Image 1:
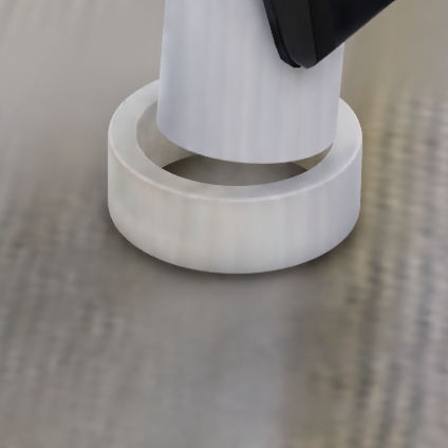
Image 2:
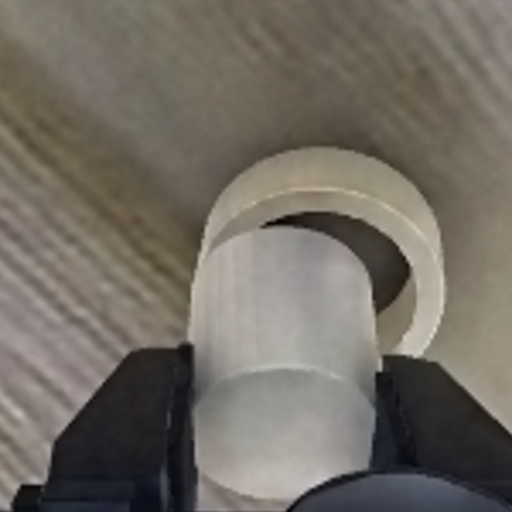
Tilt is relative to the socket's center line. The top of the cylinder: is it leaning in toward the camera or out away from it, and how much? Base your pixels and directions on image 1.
Out away from the camera, 9 degrees
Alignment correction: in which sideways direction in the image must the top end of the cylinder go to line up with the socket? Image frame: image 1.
Left
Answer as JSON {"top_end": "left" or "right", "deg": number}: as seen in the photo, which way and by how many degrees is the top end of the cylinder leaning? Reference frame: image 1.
{"top_end": "right", "deg": 4}
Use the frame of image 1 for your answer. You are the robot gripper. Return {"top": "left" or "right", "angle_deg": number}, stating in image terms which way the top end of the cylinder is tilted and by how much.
{"top": "right", "angle_deg": 4}
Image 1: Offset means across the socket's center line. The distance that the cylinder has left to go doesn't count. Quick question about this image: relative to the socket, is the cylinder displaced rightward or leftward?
It's displaced rightward.
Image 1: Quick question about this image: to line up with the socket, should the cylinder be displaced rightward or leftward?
It should be displaced leftward.
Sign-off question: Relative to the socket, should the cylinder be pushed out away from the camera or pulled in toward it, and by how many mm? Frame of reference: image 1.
Out away from the camera, 6.5 mm
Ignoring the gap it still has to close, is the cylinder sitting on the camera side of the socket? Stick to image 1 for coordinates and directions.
Yes
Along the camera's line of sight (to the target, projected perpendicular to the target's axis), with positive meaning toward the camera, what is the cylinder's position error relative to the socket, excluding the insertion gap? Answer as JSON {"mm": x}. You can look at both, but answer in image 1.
{"mm": 6.5}
